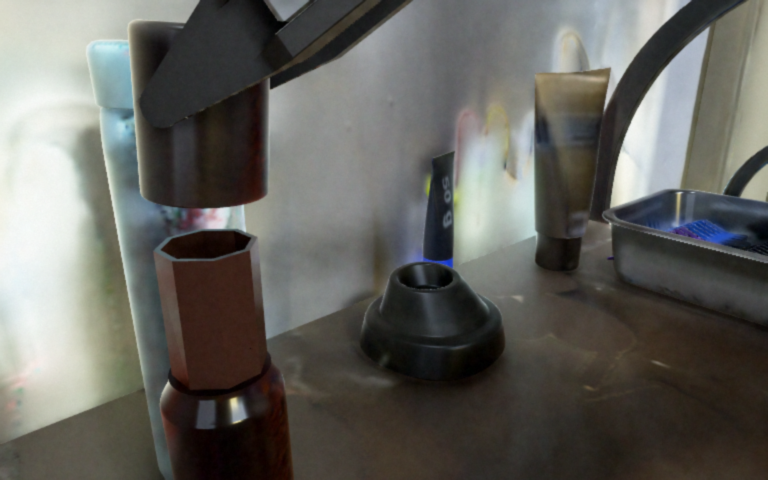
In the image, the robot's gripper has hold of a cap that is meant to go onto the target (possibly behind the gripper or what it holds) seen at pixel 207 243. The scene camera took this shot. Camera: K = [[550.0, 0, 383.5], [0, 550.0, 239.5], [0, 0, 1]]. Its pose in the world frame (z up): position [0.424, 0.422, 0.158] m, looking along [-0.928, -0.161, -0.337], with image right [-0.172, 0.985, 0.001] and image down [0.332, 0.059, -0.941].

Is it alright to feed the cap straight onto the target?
No. Tilt the cap's back end 3 degrees to the left, pivoting on its leading end. Shift the cap 1.3 mm to the left and 2.1 mm toward the viewer. Then push it straight on.

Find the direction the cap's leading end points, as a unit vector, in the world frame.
[0.00, -0.06, -1.00]

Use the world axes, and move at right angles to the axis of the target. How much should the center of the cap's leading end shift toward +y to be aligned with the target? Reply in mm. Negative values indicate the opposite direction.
-0.1

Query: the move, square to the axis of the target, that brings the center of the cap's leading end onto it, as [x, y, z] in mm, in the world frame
[2.5, -0.1, 0.0]

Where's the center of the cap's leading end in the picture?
(207, 191)

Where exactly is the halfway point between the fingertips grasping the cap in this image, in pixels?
(174, 105)

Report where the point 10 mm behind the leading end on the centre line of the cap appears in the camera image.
(205, 149)

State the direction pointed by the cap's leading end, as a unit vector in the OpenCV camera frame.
[-0.06, 0.94, 0.34]

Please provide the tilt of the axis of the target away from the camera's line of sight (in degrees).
71

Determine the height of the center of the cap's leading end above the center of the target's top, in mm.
12.3

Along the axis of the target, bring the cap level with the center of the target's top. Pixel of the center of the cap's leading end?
(212, 240)
